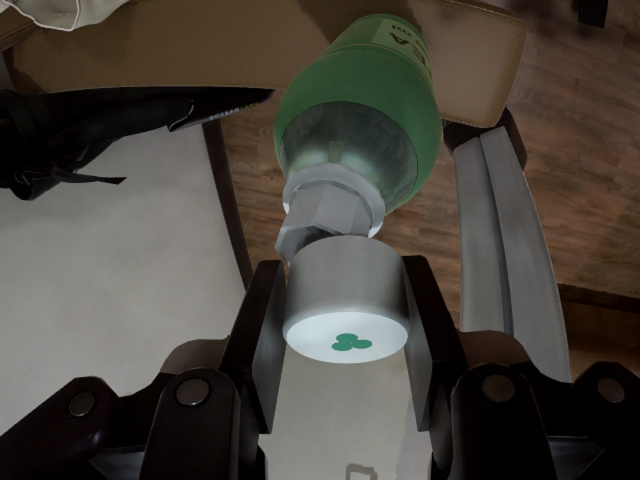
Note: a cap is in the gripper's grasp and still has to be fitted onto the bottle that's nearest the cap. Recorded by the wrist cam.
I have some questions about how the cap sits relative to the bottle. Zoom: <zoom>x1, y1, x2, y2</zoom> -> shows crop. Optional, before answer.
<zoom>230, 180, 480, 430</zoom>
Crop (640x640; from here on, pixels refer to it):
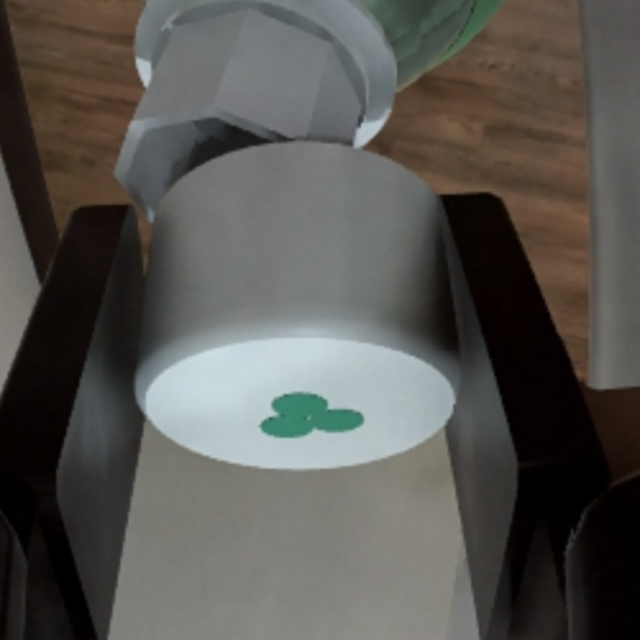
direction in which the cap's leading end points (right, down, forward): [0.04, -0.73, 0.68]

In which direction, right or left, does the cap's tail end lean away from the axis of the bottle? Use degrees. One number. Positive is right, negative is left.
+12

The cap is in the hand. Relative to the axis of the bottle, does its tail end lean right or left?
right
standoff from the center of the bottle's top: 0.4 cm
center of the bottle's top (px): (223, 191)
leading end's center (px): (299, 243)
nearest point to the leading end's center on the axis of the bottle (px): (213, 219)
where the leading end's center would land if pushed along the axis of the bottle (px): (307, 214)

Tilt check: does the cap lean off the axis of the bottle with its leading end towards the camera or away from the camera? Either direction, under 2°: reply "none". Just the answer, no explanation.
away

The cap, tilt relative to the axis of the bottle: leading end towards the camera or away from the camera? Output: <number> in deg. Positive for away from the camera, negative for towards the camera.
+3
